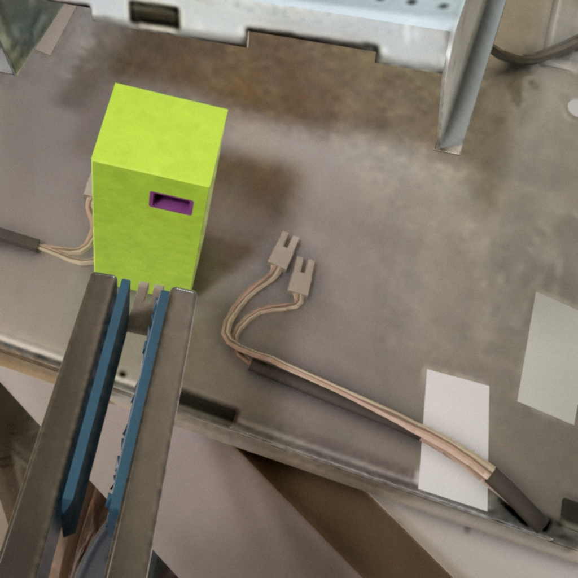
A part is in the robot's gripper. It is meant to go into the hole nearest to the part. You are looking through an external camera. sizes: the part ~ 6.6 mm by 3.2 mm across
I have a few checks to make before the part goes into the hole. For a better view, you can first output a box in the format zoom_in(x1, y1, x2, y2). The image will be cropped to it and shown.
zoom_in(40, 130, 270, 360)
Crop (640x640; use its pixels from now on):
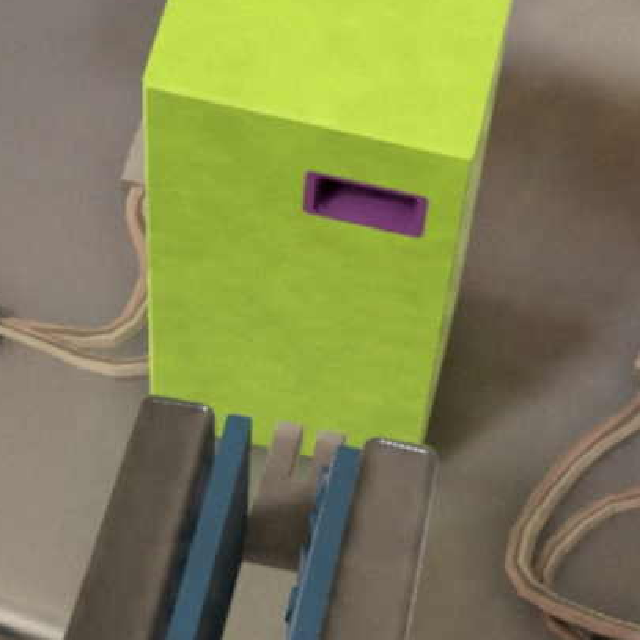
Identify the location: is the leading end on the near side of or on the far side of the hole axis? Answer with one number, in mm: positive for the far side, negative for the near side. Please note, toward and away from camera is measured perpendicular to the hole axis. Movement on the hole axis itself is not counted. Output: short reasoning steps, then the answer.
Leading end at (311, 434), hole at (365, 205)
Gap along the axis ≈ 23.6 mm
Pushed straight in, it lands at (367, 218)
Its miss has a component of 12.6 px to the far side
Scale that way ≈ 5.71 px/mm
Offset = 12.6 / 5.71 = 2.2 mm
Final answer: 2.2
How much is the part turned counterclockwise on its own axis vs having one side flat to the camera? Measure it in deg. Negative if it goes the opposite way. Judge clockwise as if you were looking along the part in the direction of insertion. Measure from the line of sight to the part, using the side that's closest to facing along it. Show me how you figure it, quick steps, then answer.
Across its leading end, its midline runs from (277, 427) to (345, 442)
Square to the camera, that would run from (277, 425) to (345, 443)
So it's rolled about 6° counterclockwise
Final answer: 6
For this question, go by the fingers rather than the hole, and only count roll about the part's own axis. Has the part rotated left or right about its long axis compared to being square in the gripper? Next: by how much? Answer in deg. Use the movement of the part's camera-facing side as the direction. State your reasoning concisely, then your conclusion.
Across its leading end, its midline runs from (277, 427) to (345, 442)
Square in the fingers, that would run from (277, 427) to (345, 442)
So it's rolled about 0°
Final answer: 0°
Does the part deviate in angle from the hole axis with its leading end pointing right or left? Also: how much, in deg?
Right, 1°
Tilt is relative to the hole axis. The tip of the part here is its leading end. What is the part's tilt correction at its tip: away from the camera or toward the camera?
The tip needs 3° toward the camera.
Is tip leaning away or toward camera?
away
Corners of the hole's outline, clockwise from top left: (315, 175), (418, 198), (412, 233), (312, 211)
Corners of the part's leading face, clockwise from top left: (277, 418), (346, 433), (345, 451), (277, 436)
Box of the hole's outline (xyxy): [312, 175, 418, 233]
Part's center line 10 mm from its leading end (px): (285, 530)
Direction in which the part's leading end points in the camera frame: [0.15, -0.84, 0.52]
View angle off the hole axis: 58°
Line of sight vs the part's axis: 60°
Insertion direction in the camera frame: [0.15, -0.86, 0.48]
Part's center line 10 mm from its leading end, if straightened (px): (286, 533)
